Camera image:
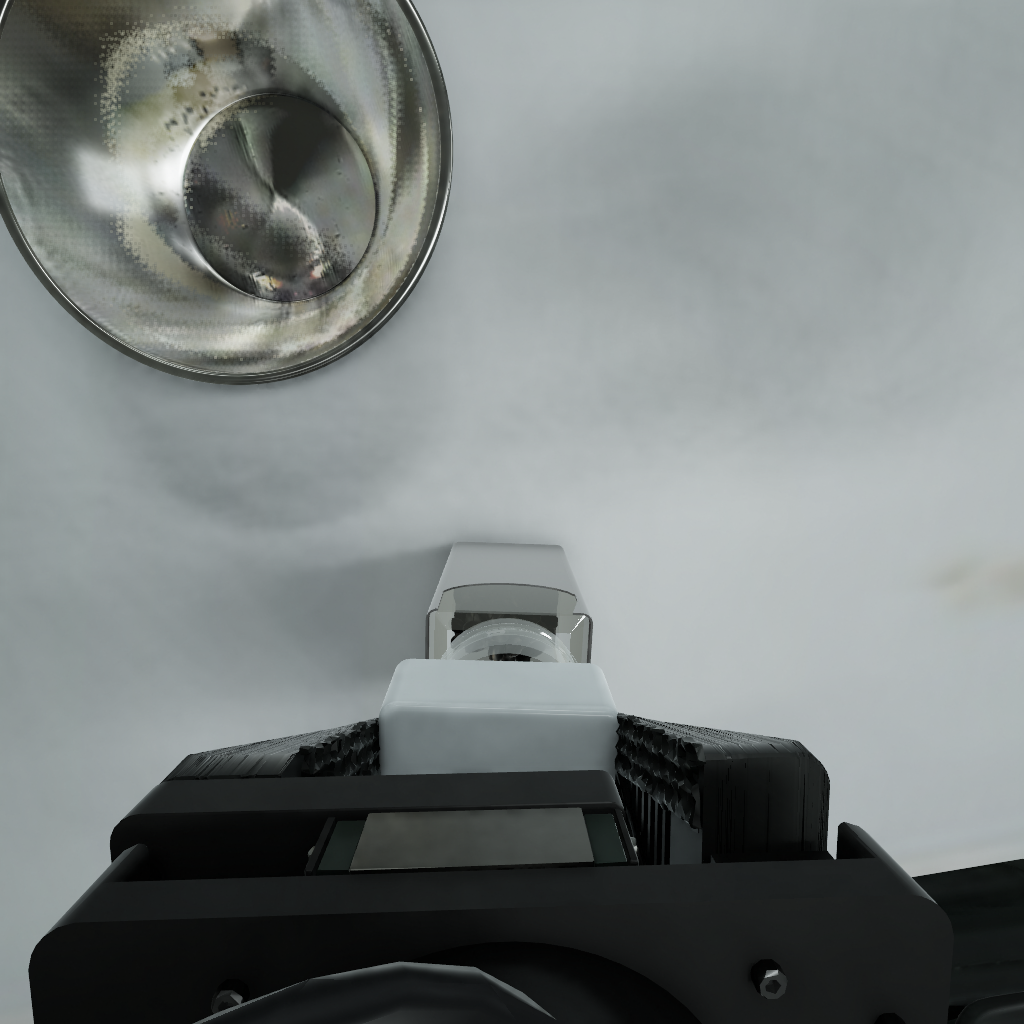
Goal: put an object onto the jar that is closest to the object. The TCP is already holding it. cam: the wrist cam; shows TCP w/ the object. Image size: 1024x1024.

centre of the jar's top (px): (507, 720)
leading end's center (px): (497, 754)
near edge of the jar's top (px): (508, 643)
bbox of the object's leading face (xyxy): [395, 657, 605, 842]
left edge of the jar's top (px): (426, 719)
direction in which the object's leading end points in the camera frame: [-0.02, -0.21, 0.98]
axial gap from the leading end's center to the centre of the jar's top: 0.017 m
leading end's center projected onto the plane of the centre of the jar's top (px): (498, 722)
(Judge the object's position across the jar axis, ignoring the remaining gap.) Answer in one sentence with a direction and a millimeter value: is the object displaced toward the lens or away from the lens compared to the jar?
It is displaced 1 mm away from the lens.
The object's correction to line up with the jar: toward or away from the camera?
Toward
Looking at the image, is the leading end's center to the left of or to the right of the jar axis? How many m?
0.003 m left
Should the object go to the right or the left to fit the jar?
It should go to the right.
